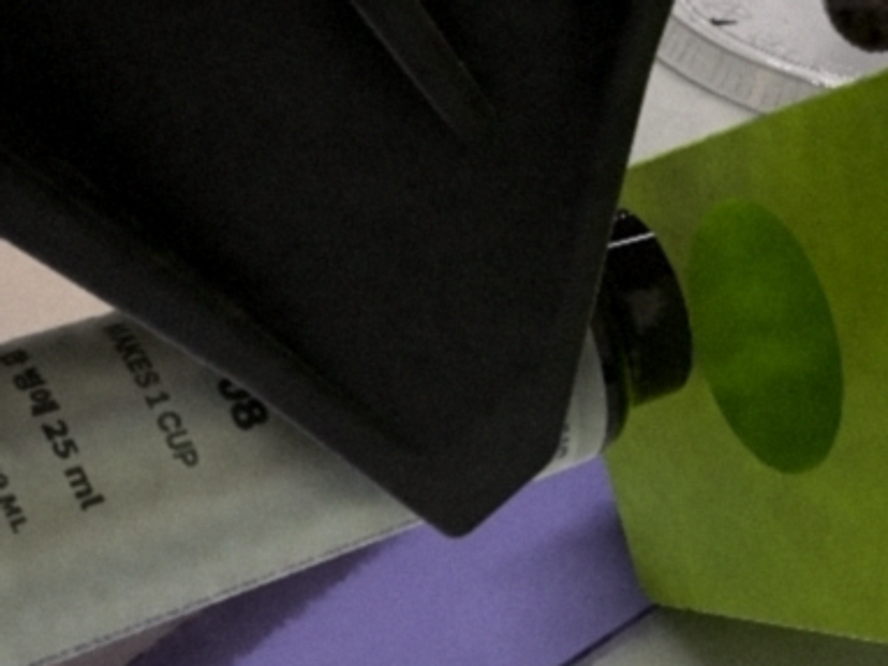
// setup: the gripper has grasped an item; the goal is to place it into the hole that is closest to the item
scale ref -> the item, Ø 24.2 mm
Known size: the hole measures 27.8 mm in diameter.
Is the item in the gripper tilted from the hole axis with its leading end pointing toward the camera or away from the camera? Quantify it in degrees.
toward, 1°
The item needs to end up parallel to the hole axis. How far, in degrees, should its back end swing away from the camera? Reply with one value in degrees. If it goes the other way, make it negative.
-1
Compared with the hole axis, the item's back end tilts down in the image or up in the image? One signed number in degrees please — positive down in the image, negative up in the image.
4
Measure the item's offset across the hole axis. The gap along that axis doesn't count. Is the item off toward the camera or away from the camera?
away from the camera
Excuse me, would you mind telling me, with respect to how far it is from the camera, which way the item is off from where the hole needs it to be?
Too far from the camera
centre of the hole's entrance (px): (761, 340)
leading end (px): (640, 302)
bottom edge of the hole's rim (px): (797, 474)
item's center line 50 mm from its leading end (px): (102, 480)
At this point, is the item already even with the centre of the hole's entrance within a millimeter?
no
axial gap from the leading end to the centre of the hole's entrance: 11 mm
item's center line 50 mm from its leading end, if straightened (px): (87, 441)
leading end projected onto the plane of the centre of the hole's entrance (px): (740, 277)
